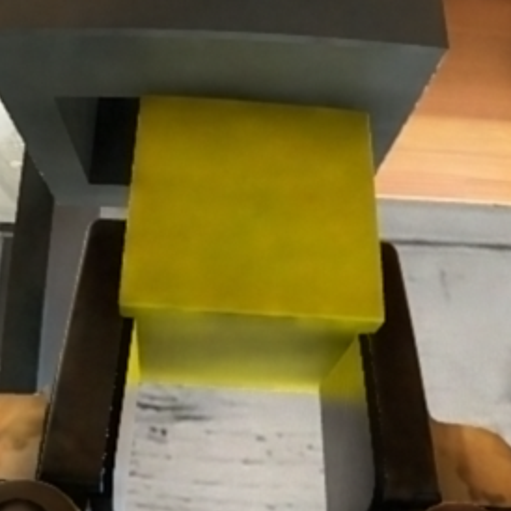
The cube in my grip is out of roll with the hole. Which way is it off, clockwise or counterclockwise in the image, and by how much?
Clockwise, by 3°.
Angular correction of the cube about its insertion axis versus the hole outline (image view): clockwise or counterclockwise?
counterclockwise
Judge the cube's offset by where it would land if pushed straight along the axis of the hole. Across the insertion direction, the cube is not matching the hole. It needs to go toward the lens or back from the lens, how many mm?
Back from the lens, 3.1 mm.
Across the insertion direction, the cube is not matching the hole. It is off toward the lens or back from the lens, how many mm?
Toward the lens, 3.1 mm.
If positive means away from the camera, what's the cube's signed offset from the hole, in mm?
-3.1 mm
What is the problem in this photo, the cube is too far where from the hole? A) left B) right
B
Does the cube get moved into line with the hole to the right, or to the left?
left
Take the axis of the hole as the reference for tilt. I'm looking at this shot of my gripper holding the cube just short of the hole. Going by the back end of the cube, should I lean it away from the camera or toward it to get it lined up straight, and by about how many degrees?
Away from the camera, 10°
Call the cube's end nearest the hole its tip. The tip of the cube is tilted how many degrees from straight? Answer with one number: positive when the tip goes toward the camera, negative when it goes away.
-10°
